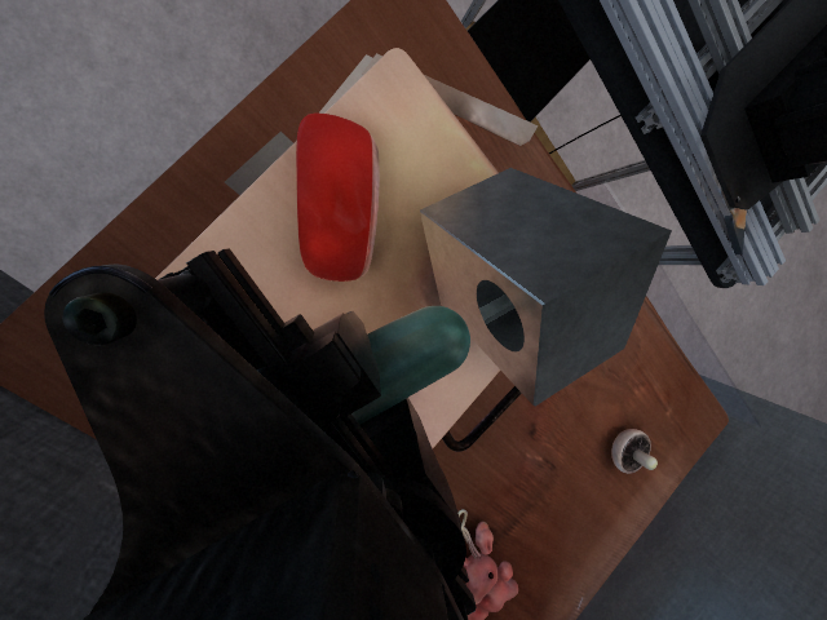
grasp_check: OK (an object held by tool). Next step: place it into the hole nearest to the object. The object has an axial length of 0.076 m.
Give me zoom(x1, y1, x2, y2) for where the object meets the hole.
zoom(310, 190, 550, 430)
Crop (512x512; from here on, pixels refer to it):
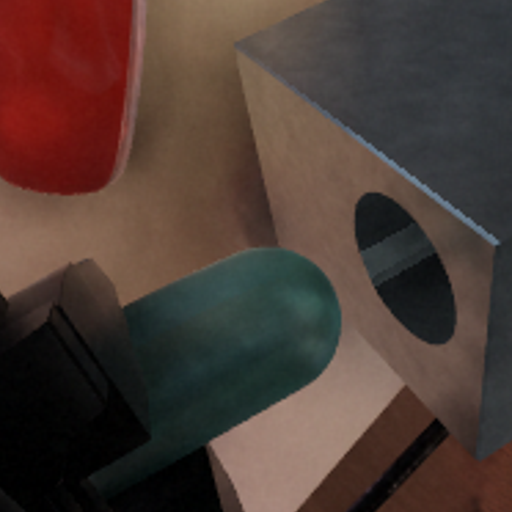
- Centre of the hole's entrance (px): (400, 270)
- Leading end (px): (332, 284)
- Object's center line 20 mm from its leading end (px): (218, 346)
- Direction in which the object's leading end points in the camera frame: [0.88, -0.48, -0.03]
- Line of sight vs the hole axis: 67 degrees
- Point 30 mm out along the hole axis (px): (238, 362)
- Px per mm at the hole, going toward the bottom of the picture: 6.3
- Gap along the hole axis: 11.7 mm
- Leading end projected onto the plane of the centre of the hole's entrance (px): (394, 250)
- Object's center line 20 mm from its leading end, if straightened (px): (219, 347)
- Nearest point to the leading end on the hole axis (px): (339, 305)
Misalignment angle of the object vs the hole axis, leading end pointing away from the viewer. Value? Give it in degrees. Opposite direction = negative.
-13
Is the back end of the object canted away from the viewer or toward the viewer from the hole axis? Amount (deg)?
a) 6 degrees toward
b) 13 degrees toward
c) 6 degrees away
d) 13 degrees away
d
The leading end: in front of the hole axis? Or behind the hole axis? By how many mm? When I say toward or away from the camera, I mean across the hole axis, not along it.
2.0 mm in front
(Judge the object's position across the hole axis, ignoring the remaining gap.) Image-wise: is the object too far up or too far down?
Too far up
